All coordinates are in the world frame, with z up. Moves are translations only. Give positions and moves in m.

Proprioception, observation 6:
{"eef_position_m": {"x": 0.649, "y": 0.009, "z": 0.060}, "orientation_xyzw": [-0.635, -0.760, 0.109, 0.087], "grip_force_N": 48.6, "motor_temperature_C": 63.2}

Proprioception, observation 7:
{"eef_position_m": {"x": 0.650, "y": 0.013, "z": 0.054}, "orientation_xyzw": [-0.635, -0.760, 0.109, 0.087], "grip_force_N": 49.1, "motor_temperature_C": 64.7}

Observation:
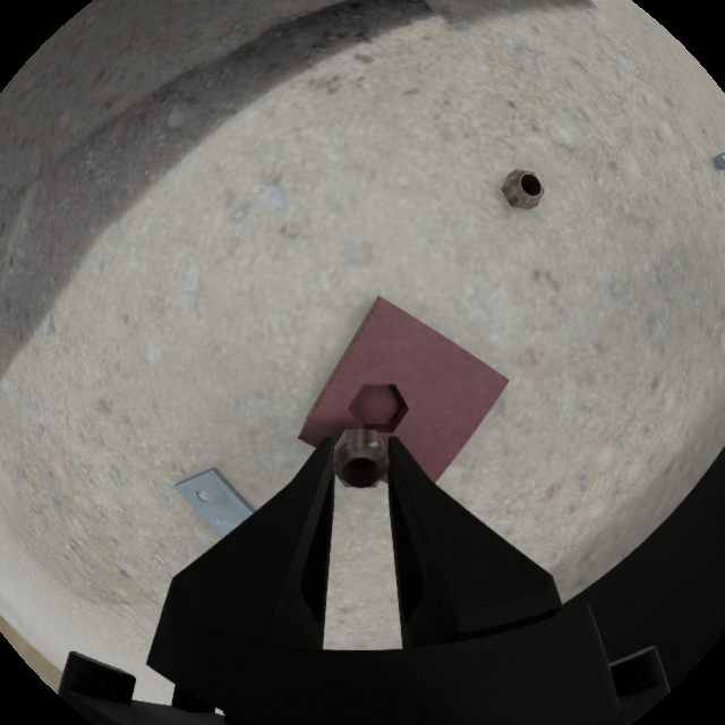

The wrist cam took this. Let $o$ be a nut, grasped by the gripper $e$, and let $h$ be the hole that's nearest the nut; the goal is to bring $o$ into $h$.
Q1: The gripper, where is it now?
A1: {"x": 0.650, "y": 0.013, "z": 0.054}
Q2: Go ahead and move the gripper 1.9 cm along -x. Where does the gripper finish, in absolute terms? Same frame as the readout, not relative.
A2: {"x": 0.631, "y": 0.013, "z": 0.054}
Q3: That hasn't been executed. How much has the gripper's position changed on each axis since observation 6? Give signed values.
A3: {"x": 0.001, "y": 0.004, "z": -0.006}
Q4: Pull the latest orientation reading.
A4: [-0.635, -0.760, 0.109, 0.087]
